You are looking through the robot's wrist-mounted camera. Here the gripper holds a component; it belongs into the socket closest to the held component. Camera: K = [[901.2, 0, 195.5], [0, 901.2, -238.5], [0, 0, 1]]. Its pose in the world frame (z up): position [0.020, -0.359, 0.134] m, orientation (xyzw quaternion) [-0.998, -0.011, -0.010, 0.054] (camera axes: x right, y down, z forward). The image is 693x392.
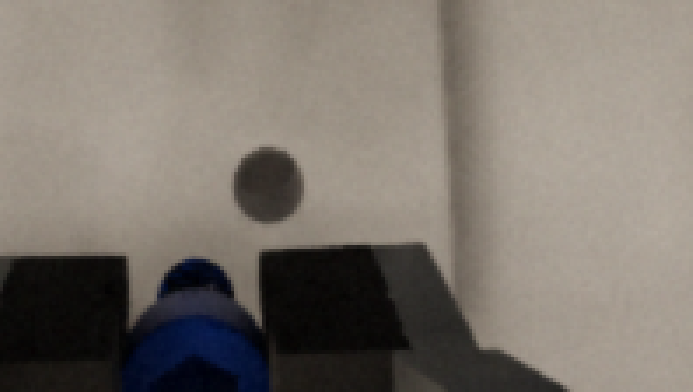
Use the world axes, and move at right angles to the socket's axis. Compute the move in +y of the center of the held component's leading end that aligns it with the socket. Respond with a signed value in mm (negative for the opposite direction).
5.7

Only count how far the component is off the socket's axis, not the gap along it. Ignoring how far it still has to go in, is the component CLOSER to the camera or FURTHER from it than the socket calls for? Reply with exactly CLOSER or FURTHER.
FURTHER

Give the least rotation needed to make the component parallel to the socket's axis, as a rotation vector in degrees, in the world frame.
[9, 1, 0]

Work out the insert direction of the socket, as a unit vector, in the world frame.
[0.00, 0.00, -1.00]

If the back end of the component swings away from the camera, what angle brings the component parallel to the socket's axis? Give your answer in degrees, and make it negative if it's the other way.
9.5

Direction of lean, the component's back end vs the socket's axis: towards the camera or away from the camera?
towards

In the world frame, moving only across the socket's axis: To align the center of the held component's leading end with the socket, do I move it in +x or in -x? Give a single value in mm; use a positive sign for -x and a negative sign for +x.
-9.5

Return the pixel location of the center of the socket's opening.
(269, 185)

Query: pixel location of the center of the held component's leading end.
(196, 299)

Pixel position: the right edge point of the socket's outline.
(303, 179)

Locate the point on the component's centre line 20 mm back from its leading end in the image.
(196, 371)

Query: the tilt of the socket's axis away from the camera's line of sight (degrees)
19.6°

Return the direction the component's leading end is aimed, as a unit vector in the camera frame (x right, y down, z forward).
[0.00, 0.27, 0.96]

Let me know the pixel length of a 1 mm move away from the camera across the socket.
8.2

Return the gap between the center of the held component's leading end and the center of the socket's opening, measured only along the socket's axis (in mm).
17.6 mm

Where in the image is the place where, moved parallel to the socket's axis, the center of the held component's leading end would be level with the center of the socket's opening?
(193, 231)
